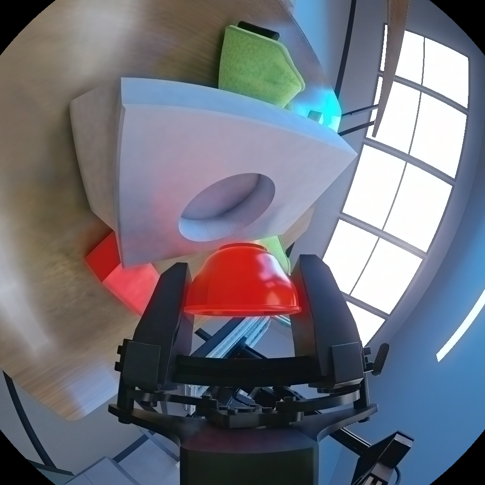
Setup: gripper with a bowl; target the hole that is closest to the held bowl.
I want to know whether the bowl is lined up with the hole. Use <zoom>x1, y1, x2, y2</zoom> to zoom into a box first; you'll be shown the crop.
<zoom>80, 120, 330, 370</zoom>
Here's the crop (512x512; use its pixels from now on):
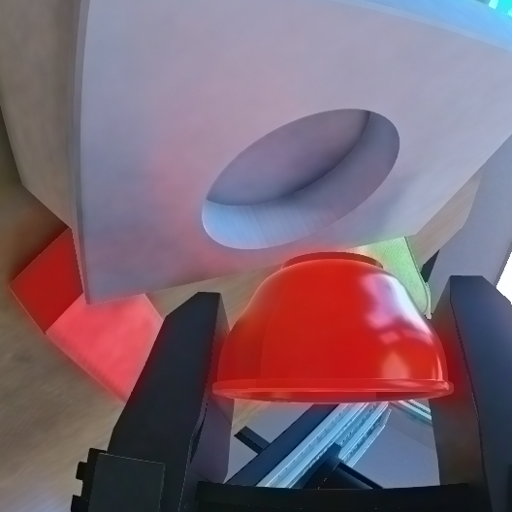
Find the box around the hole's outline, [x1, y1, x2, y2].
[201, 109, 399, 249]
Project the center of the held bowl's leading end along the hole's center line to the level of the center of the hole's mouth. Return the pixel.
(313, 233)
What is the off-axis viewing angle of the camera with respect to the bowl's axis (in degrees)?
70°
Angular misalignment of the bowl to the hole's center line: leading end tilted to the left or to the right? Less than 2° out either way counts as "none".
Right
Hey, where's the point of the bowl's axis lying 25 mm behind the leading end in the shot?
(332, 389)
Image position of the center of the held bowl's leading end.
(332, 271)
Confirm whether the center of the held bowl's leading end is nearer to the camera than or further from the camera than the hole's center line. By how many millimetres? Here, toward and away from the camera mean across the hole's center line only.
Further, 19.4 mm
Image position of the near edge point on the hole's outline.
(276, 128)
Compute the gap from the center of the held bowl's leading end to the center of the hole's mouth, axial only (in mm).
9.7 mm
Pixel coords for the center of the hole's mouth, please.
(305, 188)
